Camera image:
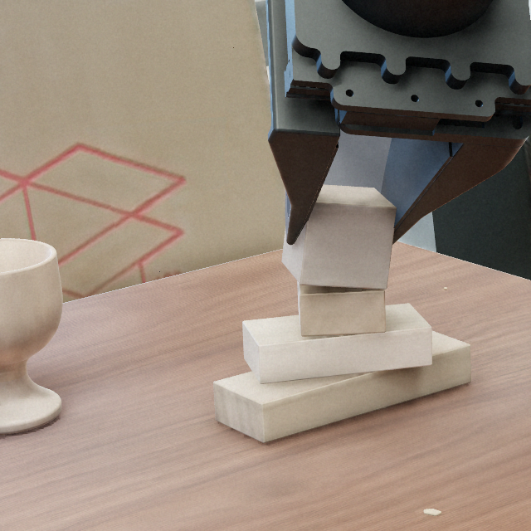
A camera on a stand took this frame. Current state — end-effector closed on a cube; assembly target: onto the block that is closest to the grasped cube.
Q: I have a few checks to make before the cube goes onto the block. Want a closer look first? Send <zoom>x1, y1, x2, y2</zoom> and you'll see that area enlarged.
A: <zoom>240, 170, 430, 360</zoom>
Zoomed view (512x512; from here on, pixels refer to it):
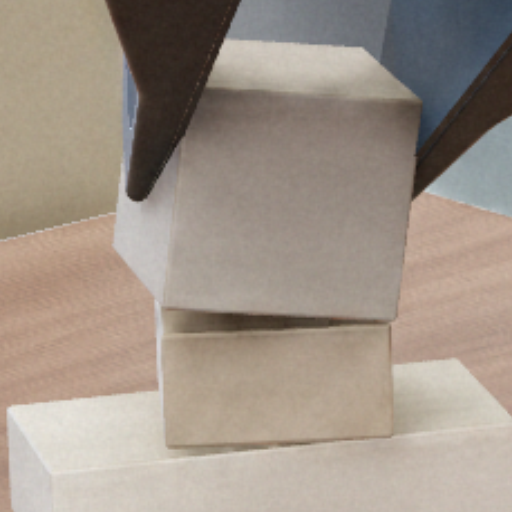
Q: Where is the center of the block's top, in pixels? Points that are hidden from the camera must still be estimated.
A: [269, 295]
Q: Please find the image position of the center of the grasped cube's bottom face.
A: [252, 285]
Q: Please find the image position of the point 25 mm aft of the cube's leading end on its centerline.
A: [276, 91]
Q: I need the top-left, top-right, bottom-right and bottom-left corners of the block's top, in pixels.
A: [151, 268], [376, 257], [392, 323], [159, 335]
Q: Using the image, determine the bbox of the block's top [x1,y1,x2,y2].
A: [151, 257, 392, 335]
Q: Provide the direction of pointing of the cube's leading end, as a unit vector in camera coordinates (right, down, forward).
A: [-0.11, 0.96, 0.25]
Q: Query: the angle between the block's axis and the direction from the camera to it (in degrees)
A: 73°
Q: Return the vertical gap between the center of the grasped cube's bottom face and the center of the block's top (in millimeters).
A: 3 mm
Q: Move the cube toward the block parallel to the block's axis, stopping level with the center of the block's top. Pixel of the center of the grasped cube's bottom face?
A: [253, 306]
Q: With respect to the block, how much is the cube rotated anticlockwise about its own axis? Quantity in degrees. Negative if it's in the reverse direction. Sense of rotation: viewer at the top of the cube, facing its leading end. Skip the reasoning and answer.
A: 11
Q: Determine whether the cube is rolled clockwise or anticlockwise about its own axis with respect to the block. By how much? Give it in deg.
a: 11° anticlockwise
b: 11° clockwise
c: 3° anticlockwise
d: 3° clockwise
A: a
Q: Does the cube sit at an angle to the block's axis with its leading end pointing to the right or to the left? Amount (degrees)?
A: Left, 9°
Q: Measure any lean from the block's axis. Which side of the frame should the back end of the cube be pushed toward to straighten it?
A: Left
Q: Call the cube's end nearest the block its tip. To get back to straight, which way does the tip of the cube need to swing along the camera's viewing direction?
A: Away from the camera
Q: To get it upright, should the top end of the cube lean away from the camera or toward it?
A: toward
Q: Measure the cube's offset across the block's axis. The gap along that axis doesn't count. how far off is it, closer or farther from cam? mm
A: closer, 4 mm
